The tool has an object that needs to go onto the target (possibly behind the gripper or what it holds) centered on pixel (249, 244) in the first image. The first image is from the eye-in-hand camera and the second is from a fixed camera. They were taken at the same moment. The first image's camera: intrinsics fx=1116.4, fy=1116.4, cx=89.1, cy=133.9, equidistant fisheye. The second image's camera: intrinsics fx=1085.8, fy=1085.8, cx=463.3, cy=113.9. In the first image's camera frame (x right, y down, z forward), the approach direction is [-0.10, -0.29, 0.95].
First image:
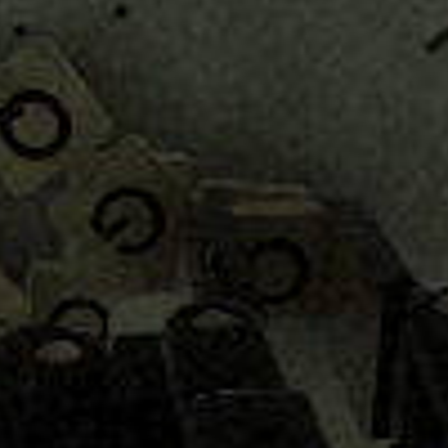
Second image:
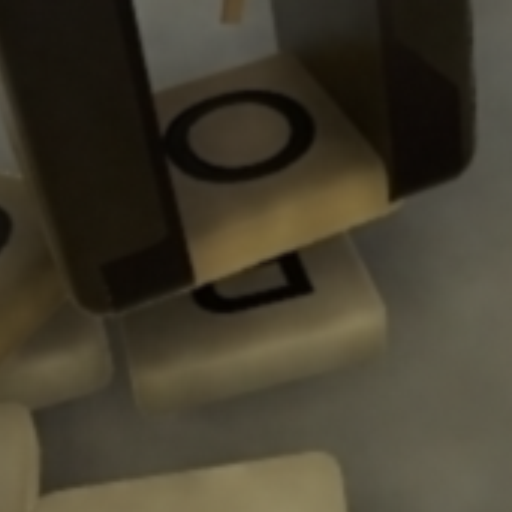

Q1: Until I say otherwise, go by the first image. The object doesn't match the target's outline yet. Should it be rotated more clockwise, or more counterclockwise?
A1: It should be rotated more clockwise.

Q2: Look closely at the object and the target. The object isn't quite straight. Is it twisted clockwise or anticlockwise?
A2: anticlockwise

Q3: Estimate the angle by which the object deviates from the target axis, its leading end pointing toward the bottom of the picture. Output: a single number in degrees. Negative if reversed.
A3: -2

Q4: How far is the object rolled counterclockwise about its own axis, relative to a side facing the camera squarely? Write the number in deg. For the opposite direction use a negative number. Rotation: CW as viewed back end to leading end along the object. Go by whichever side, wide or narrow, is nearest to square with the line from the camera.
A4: -22

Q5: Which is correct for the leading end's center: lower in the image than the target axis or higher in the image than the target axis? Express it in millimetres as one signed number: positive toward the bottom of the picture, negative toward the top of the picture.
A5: -0.7
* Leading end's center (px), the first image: (268, 256)
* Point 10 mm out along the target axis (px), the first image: (264, 269)
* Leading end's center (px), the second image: (245, 182)
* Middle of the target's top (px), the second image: (238, 264)
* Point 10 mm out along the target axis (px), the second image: (226, 157)
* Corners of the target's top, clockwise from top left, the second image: (100, 221), (323, 176), (392, 312), (129, 377)
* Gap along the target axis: 6.9 mm
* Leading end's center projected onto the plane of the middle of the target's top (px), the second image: (252, 254)
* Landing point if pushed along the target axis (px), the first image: (257, 240)
